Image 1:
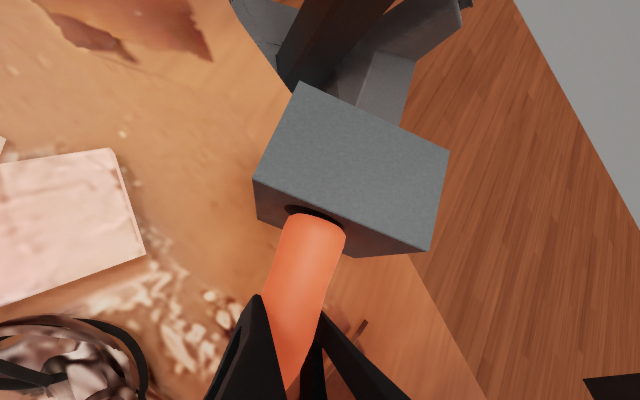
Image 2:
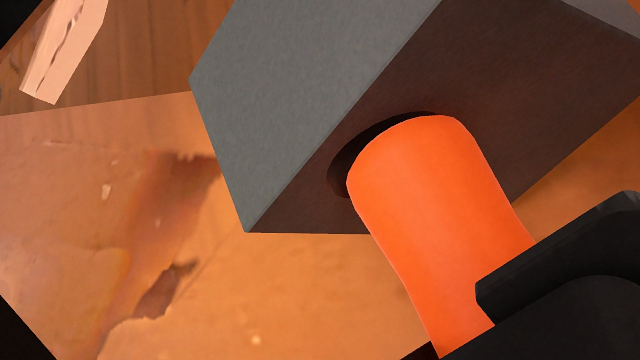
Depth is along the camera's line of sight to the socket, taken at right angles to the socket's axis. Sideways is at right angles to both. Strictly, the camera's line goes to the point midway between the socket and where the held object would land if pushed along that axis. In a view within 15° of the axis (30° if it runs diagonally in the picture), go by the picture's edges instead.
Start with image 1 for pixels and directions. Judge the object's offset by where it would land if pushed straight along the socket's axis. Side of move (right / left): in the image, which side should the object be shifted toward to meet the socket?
Left

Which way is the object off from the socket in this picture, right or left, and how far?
Right, 3.0 mm

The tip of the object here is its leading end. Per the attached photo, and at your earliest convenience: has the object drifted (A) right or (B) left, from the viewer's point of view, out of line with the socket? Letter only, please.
A

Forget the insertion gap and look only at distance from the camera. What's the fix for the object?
Move it toward the camera.

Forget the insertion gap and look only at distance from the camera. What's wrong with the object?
Too far from the camera.

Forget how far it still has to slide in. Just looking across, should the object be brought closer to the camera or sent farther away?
closer
